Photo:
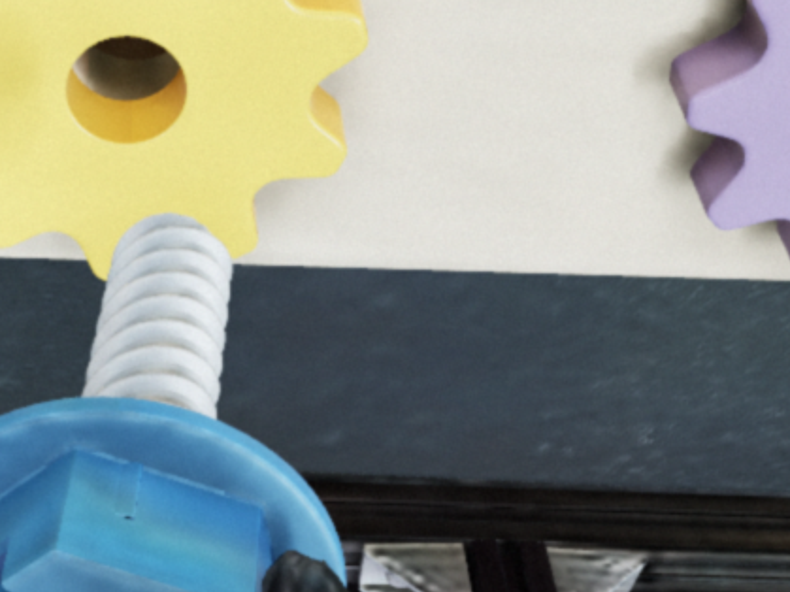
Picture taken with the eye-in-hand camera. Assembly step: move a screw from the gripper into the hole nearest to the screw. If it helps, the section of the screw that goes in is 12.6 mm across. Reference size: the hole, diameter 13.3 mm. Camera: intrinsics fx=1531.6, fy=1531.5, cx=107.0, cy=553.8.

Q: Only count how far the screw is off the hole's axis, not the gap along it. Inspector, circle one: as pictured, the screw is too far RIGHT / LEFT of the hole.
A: Right
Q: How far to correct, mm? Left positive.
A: 4.1 mm
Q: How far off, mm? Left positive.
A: -4.1 mm
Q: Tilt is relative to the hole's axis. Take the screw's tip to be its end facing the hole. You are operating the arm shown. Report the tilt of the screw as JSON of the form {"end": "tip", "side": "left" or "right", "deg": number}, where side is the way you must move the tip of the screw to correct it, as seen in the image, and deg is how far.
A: {"end": "tip", "side": "left", "deg": 6}
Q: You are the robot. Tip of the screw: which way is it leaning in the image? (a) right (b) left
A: a
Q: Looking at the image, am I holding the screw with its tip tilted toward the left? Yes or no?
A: No
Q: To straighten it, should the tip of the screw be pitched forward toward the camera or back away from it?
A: The tip should be pitched forward toward the camera.
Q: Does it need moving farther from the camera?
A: No.
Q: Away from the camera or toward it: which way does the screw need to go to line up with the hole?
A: toward
